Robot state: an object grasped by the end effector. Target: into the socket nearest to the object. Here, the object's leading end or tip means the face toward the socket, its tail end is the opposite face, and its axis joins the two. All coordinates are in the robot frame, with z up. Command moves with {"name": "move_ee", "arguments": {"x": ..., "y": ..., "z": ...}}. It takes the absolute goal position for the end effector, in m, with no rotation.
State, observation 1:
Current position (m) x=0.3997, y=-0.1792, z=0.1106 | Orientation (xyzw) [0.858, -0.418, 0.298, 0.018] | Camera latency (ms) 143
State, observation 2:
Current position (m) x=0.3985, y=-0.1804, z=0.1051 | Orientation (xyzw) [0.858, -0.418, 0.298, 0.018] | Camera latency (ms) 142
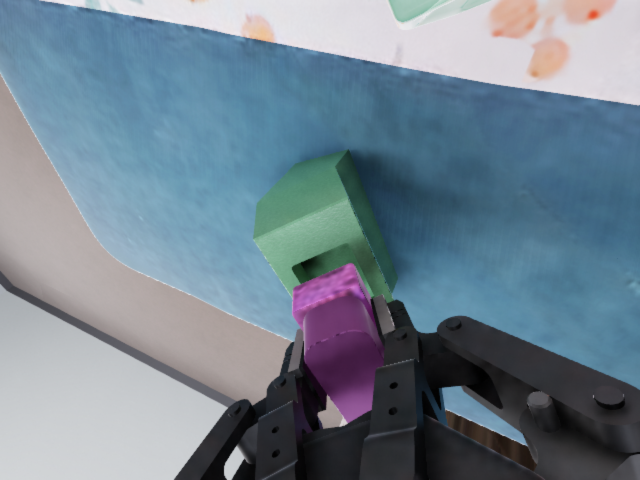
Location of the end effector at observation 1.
x=0.3997, y=-0.1792, z=0.1106
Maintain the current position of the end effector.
{"name": "move_ee", "arguments": {"x": 0.3985, "y": -0.1804, "z": 0.1051}}
